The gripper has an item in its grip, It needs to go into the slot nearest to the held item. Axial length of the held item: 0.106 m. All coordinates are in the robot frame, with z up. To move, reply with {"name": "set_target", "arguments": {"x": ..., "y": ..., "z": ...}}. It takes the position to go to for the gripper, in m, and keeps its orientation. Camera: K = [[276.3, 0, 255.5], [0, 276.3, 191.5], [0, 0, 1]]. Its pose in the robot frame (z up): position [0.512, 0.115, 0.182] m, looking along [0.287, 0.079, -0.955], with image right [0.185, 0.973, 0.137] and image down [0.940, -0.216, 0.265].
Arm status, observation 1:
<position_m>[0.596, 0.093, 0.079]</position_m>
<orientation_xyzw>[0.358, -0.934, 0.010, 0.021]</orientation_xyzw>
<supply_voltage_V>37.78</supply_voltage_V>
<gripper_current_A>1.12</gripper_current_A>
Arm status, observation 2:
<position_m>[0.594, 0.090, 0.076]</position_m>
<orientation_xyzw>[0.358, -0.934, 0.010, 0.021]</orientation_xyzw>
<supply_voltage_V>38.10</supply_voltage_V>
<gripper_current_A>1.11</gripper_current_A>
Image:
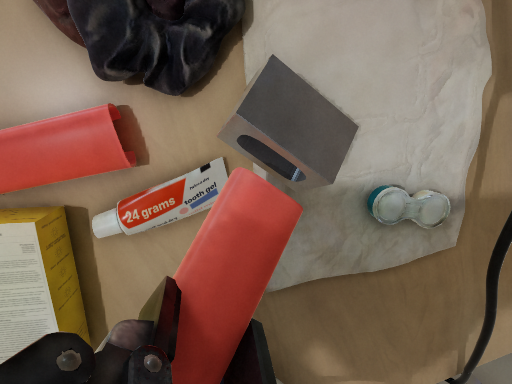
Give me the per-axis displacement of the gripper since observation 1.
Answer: [-0.002, -0.003, -0.003]
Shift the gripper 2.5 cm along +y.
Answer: {"name": "set_target", "arguments": {"x": 0.594, "y": 0.115, "z": 0.076}}
